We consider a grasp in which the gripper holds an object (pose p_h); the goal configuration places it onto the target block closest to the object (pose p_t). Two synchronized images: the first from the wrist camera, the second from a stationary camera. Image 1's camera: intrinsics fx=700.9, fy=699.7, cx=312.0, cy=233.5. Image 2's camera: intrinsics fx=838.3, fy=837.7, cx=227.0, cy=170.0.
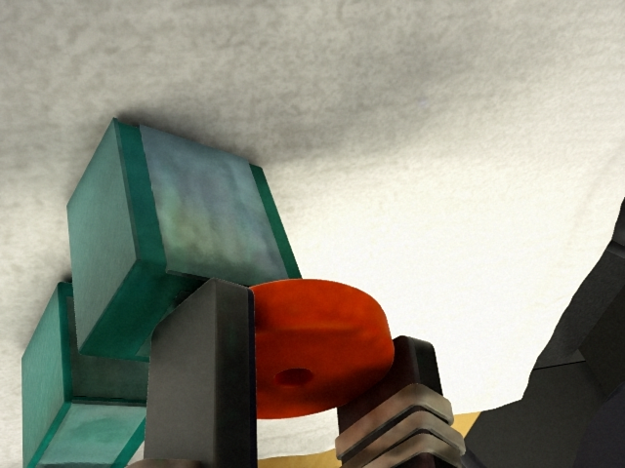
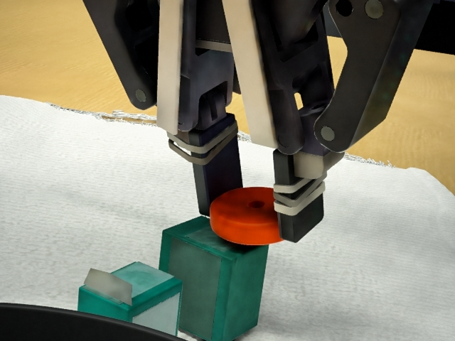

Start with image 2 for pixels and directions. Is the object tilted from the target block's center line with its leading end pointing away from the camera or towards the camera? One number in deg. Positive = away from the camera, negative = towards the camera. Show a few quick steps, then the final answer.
If it were straight, the object would be seen about 68° from end-on
It's seen about 63° from end-on
Its tail end leans 68 - 63 = 5° towards the camera, so its leading end points away from the camera
Answer: +5
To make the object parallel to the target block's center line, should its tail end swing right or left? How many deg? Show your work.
Leading end at (256, 225)
10 mm back along its center line: (256, 202)
If it were straight, that would be at (259, 201)
The difference has a component of 3.5 px left
At about 2.56 px/mm, that's 3.5 / 2.56 = 1.4 mm
Its tail end leans asin(1.4 / 10) = 8° that way, so its leading end points right
Answer: 8 degrees right
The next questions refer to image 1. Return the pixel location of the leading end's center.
(286, 332)
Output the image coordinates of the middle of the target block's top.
(198, 328)
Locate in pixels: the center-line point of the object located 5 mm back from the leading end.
(290, 356)
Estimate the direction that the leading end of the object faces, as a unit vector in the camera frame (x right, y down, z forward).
[-0.15, -0.78, 0.61]
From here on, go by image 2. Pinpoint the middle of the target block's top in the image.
(216, 233)
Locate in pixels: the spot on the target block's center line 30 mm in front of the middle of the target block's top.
(225, 162)
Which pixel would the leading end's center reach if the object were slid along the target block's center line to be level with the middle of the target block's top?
(254, 238)
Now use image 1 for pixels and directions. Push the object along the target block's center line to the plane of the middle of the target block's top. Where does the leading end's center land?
(279, 308)
